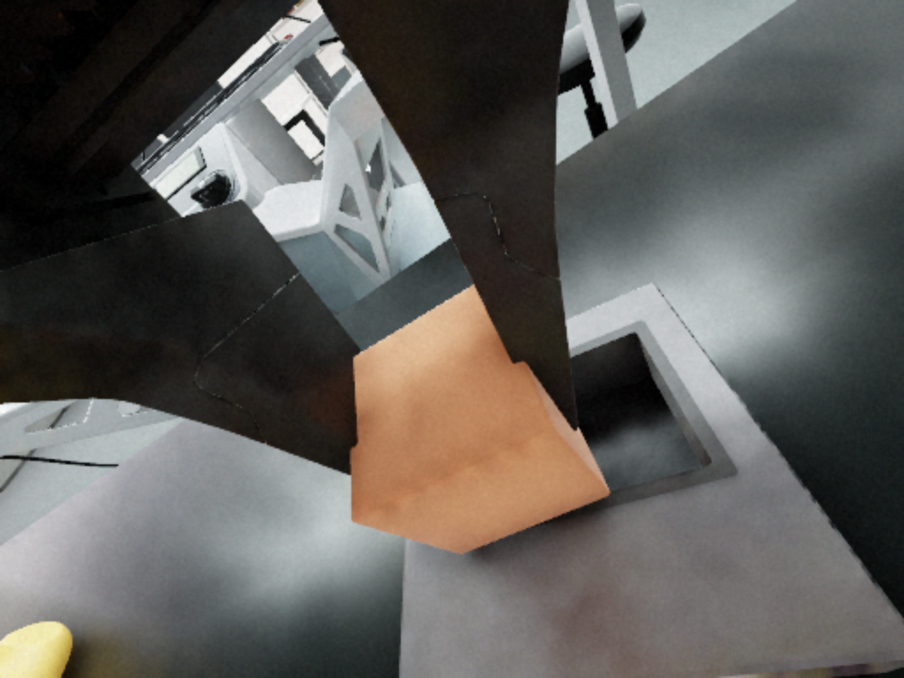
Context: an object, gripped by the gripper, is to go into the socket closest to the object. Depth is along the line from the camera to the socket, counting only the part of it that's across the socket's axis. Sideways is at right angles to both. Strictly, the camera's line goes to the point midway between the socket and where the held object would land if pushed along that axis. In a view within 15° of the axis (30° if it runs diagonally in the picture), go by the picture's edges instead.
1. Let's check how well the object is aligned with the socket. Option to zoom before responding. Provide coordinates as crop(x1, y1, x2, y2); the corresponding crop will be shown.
crop(280, 138, 820, 678)
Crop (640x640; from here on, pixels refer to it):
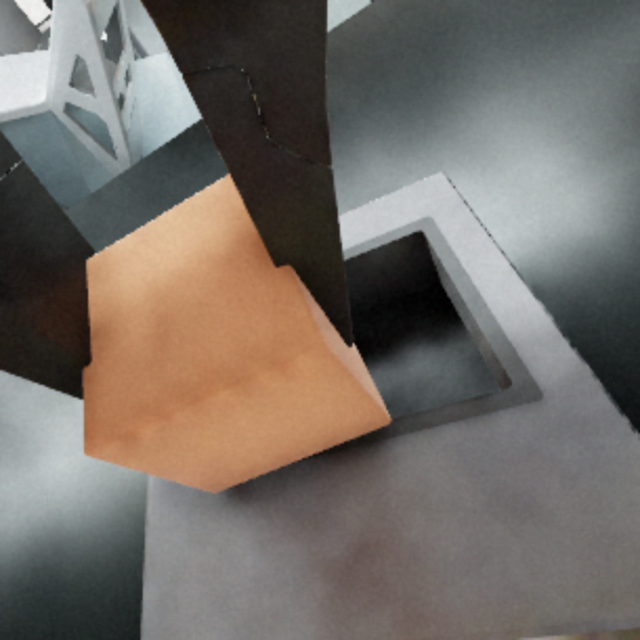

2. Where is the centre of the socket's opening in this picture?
x=364, y=328

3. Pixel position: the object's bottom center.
x=268, y=371

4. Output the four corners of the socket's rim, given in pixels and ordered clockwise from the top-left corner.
x=267, y=290, x=422, y=229, x=514, y=386, x=297, y=444

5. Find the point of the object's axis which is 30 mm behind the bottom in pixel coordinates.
x=189, y=307

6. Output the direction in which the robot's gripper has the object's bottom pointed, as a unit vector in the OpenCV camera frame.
[0.51, 0.53, 0.68]

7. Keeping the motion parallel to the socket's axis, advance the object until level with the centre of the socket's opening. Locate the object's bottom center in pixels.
x=274, y=376

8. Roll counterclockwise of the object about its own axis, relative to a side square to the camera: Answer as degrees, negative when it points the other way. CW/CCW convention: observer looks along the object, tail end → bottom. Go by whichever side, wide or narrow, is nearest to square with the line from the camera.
-31.0

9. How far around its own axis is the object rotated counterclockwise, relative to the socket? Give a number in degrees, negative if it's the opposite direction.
6.5

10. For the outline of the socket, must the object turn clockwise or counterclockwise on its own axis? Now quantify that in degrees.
Clockwise, 6.5°

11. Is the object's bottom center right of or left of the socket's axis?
Left

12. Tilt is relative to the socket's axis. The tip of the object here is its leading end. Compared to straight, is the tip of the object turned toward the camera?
No
